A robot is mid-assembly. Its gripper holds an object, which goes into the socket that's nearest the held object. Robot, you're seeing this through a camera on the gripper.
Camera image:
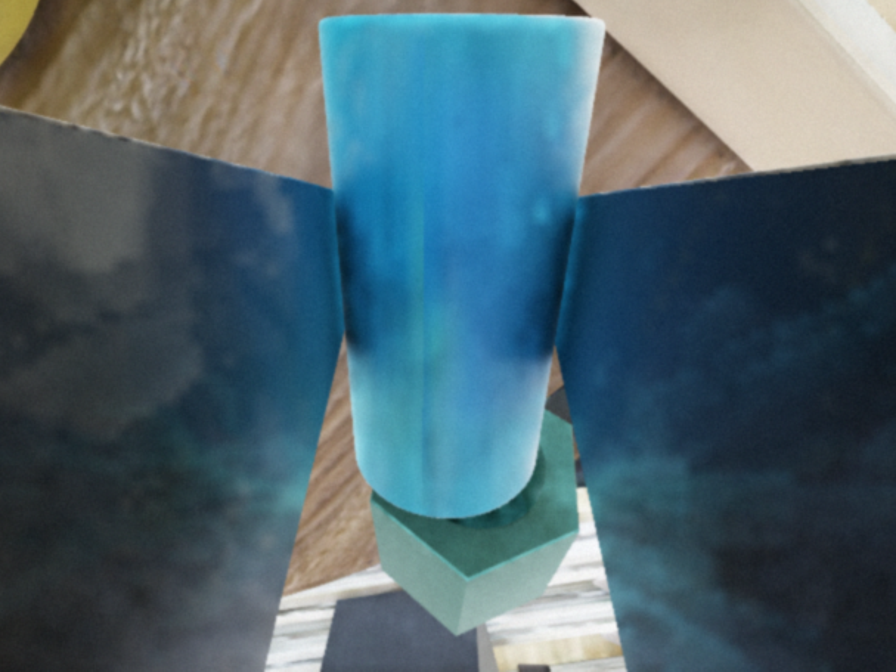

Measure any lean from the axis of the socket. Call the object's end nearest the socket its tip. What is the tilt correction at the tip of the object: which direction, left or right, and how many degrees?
Left, 2°

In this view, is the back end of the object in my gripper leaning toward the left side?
Yes

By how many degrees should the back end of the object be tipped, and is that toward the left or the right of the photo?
2°, toward the right.

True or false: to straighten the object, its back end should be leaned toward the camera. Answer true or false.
true

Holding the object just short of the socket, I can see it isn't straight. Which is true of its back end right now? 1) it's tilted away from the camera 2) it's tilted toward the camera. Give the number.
1

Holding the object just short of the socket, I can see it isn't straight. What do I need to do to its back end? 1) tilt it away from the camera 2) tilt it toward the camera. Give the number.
2

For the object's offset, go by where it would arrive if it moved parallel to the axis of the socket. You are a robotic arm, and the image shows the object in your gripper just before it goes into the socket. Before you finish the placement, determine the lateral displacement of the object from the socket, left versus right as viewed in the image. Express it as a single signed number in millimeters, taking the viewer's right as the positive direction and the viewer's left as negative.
-6.3 mm

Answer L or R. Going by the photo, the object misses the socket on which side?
L

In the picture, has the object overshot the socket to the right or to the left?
It has overshot to the left.

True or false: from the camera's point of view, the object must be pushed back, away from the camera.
True

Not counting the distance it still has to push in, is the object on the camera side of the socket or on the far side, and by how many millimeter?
On the camera side, 13.7 mm.
